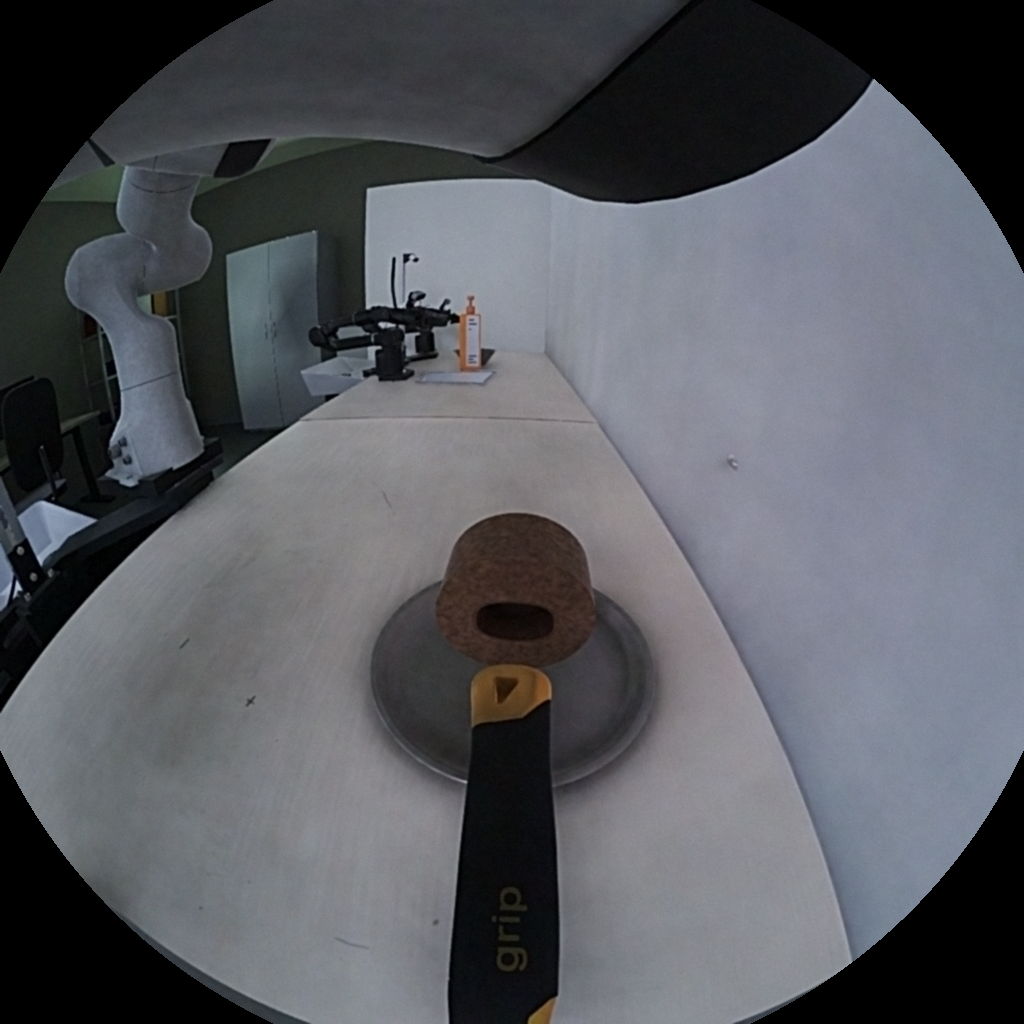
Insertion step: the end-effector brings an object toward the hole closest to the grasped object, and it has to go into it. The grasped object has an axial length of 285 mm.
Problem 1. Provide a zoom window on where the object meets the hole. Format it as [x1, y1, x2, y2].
[260, 460, 720, 920]
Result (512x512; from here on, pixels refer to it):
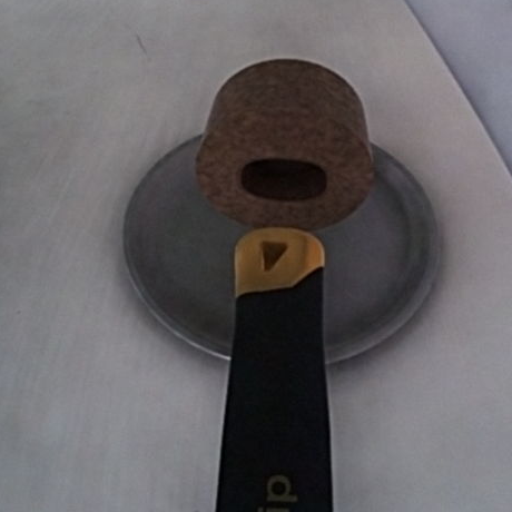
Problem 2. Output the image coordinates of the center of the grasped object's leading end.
[279, 240]
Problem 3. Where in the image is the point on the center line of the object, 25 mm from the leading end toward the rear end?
[278, 286]
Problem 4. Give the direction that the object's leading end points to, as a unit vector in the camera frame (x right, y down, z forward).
[0.03, -0.40, 0.92]
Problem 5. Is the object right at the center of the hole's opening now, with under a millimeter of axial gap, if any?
No
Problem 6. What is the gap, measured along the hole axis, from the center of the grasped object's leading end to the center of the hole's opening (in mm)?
29.3
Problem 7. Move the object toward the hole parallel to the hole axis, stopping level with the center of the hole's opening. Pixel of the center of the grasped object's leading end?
[283, 191]
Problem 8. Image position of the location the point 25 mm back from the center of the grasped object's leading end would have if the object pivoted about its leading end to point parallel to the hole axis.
[276, 289]
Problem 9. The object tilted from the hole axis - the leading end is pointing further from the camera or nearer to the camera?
Further
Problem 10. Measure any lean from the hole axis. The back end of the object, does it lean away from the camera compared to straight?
No
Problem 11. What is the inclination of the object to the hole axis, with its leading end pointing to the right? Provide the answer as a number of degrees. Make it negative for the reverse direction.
-1
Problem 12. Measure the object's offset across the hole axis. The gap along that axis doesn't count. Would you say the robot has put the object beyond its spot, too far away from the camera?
Yes
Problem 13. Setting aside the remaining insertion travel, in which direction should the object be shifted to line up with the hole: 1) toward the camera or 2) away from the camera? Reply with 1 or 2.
1
